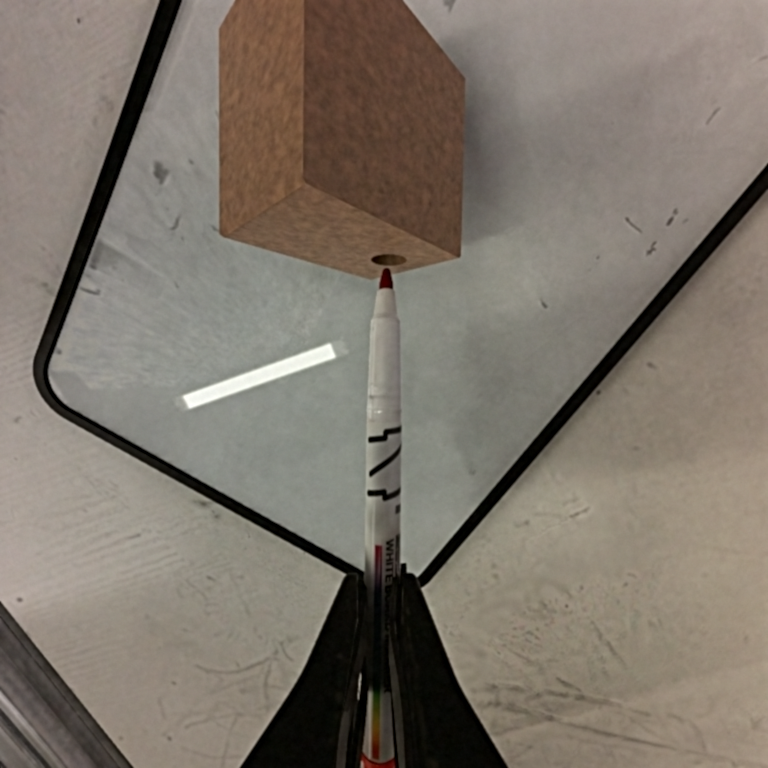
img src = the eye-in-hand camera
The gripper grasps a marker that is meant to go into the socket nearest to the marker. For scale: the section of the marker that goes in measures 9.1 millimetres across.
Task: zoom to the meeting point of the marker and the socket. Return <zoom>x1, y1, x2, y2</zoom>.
<zoom>310, 210, 480, 380</zoom>
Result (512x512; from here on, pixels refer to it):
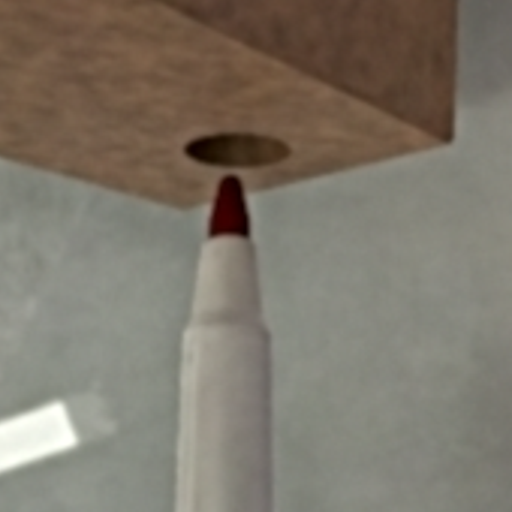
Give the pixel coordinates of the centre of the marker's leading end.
(230, 175)
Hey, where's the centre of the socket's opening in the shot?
(237, 151)
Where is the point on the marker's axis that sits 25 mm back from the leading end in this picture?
(226, 450)
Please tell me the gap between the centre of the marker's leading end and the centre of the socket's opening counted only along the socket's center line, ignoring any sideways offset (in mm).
2.2 mm
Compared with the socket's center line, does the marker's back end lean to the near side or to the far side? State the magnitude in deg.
near side, 6 degrees
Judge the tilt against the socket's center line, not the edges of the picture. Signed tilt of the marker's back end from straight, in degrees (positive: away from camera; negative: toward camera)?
-6°
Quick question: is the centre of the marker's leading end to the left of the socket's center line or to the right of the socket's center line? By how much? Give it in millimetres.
left, 0.6 mm
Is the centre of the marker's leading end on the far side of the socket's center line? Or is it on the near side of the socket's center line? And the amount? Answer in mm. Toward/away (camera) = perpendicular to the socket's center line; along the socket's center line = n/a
far side, 0.1 mm
